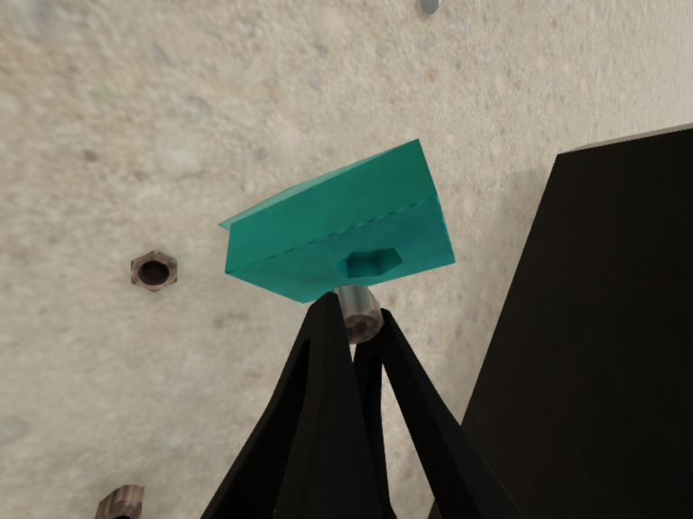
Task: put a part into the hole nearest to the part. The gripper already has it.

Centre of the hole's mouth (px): [368, 264]
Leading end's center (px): [347, 294]
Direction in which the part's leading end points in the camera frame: [-0.12, -0.67, 0.73]
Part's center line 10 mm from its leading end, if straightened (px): [350, 320]
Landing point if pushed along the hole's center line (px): [344, 269]
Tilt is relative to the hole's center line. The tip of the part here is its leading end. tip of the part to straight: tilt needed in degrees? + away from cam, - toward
-20°
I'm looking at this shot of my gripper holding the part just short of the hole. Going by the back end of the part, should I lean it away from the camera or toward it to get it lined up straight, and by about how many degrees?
Away from the camera, 20°
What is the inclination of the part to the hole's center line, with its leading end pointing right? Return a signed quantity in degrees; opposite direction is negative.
-3
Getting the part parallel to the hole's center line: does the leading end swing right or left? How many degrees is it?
3 degrees right
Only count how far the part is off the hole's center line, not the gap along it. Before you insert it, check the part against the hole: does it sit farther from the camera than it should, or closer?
Farther
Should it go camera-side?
Yes.
